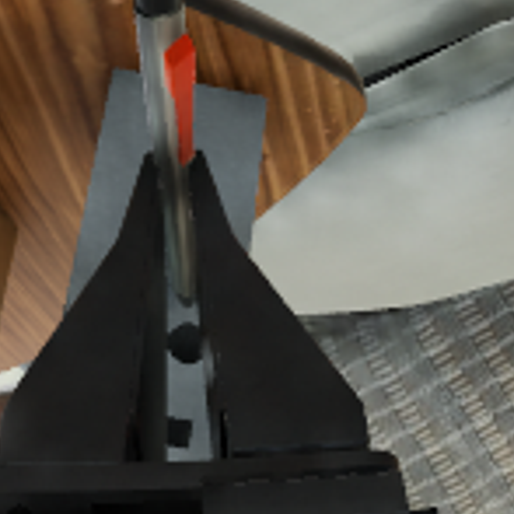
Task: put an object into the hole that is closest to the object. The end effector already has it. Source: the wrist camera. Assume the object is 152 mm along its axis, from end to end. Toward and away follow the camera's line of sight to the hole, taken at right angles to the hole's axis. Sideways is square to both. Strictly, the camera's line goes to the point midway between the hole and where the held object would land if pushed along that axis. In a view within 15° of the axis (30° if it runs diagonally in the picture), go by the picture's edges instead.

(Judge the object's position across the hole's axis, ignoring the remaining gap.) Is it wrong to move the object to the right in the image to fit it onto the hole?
No

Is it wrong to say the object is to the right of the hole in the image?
Yes

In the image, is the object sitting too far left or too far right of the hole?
Left

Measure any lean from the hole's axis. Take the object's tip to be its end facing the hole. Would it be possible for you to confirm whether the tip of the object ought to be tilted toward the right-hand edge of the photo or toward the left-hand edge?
It ought to be tilted toward the left-hand edge.

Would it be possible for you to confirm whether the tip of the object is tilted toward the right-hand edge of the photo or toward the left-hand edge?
It is tilted toward the right-hand edge.

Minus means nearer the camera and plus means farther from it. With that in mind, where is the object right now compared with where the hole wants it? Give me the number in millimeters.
+7.6 mm

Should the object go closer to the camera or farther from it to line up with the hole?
Closer

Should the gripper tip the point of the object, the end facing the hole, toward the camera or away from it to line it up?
Toward the camera

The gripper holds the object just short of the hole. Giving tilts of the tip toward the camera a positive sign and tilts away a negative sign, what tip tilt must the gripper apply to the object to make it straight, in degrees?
+5°
